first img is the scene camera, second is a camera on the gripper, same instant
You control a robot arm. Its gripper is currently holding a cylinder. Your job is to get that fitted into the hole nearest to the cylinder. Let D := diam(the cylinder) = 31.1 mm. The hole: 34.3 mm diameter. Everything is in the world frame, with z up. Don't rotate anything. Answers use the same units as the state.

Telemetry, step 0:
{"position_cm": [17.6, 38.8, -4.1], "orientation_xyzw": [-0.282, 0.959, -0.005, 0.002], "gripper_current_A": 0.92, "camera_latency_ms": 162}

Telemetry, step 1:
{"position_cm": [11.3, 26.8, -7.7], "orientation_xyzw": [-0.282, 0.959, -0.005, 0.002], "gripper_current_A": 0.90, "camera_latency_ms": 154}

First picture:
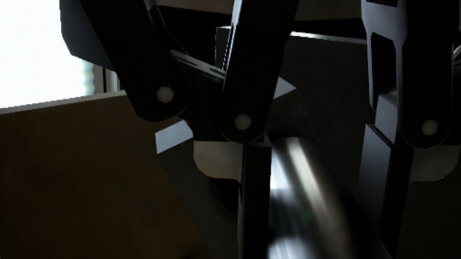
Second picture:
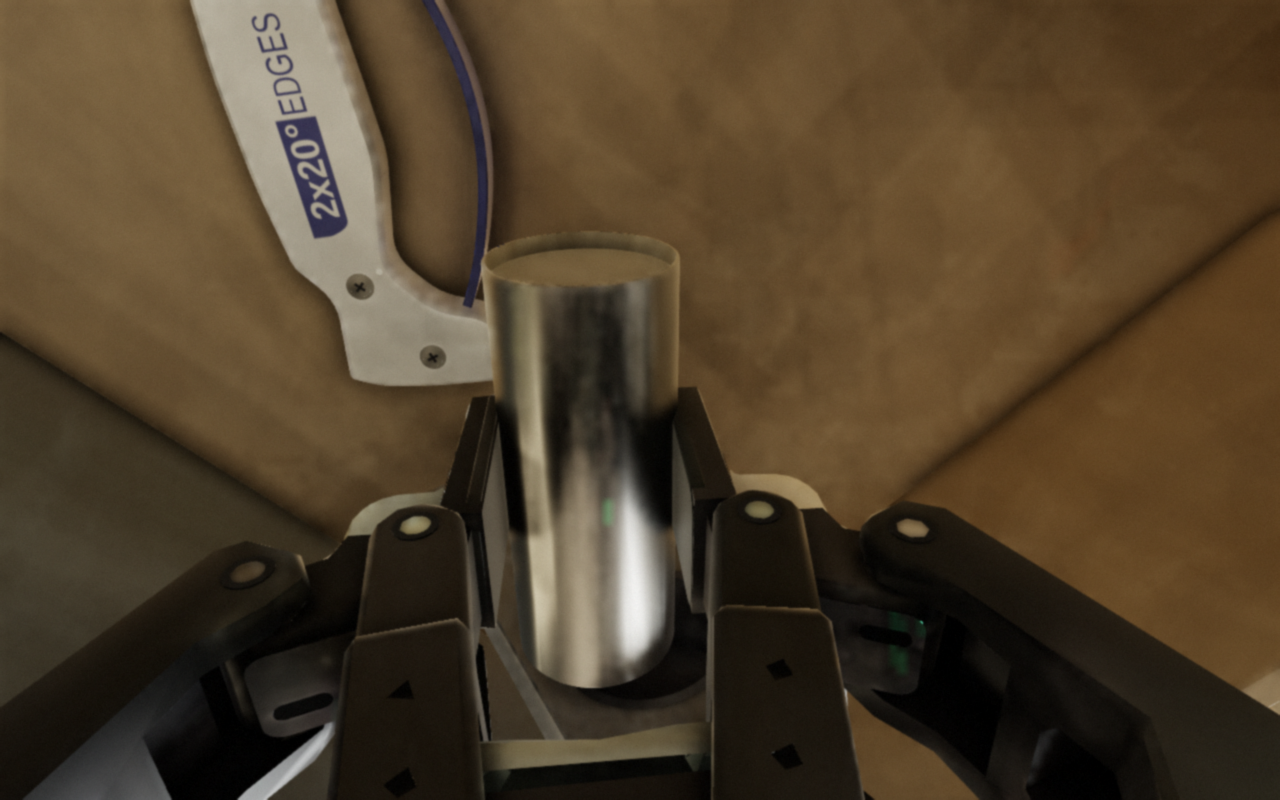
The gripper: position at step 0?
[17.6, 38.8, -4.1]
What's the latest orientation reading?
[-0.282, 0.959, -0.005, 0.002]
